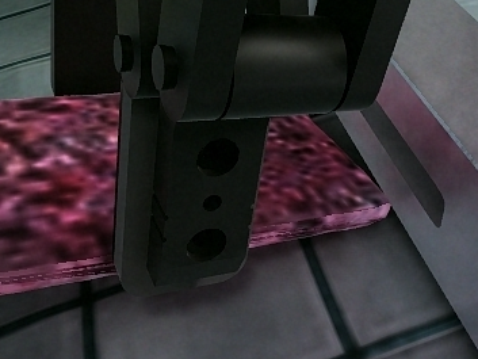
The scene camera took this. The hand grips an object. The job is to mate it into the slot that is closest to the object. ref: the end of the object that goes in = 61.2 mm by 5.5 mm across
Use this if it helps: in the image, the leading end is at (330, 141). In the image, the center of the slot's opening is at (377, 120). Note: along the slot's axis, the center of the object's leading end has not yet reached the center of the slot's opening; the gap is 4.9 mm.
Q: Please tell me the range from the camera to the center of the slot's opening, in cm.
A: 14.7 cm
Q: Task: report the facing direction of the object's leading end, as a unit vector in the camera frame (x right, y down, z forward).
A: [0.87, -0.10, 0.49]
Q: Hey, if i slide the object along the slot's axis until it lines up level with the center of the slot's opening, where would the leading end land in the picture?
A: (349, 138)
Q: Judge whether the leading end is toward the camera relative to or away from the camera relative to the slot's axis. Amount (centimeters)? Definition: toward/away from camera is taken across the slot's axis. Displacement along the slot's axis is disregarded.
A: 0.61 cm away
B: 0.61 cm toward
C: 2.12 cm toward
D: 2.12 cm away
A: D
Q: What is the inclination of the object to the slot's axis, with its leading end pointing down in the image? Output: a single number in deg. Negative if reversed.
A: +2
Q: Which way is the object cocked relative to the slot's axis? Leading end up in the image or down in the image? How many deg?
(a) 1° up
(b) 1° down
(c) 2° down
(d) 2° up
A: c
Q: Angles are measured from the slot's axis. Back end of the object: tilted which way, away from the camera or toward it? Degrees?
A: Toward the camera, 11°
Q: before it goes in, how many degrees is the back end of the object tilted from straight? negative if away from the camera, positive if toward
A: +11°
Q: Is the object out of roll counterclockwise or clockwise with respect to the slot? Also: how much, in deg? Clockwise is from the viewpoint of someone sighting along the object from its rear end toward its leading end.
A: counterclockwise, 4°
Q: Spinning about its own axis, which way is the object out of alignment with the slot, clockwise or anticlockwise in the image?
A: It's out anticlockwise.
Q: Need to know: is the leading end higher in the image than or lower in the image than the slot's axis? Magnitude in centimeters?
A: lower, 0.32 cm
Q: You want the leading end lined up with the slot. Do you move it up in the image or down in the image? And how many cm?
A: up, 0.32 cm
